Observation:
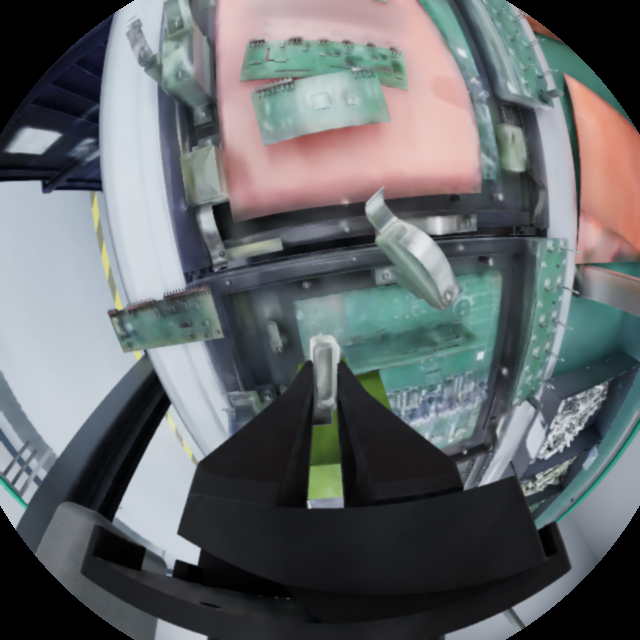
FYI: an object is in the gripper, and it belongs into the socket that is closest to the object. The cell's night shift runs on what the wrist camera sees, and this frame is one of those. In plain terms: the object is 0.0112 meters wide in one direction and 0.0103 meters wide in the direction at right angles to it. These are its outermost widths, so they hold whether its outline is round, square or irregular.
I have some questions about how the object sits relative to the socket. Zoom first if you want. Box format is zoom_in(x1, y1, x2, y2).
zoom_in(240, 320, 400, 480)
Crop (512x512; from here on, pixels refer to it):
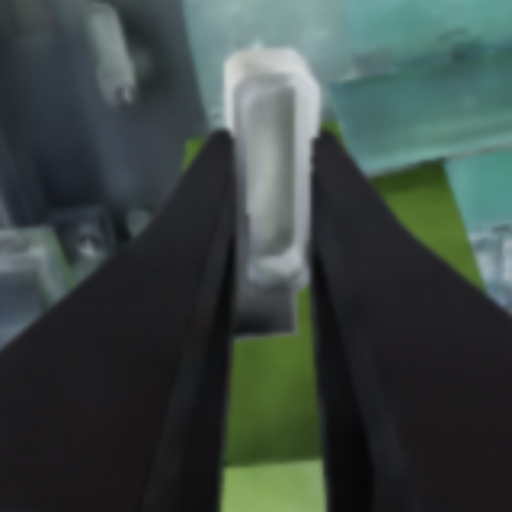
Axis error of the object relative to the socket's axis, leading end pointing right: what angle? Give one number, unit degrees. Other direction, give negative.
-9
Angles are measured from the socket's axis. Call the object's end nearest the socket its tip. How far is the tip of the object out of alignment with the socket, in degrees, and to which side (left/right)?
9 degrees, left
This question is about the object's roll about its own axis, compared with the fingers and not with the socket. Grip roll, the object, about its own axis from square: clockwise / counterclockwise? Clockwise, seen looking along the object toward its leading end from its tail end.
counterclockwise
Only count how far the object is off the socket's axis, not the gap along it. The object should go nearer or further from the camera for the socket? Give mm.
Further, 9.8 mm.
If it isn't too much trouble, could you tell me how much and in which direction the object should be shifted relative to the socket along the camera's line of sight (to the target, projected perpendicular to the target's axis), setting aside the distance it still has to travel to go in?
9.8 mm away from the camera
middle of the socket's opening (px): (257, 312)
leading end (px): (270, 273)
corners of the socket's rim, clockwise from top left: (223, 294), (291, 287), (294, 332), (221, 339)
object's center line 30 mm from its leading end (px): (270, 98)
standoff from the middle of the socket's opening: 17.3 mm
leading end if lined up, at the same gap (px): (241, 239)
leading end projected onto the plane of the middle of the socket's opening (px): (285, 347)
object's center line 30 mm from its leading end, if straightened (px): (238, 108)
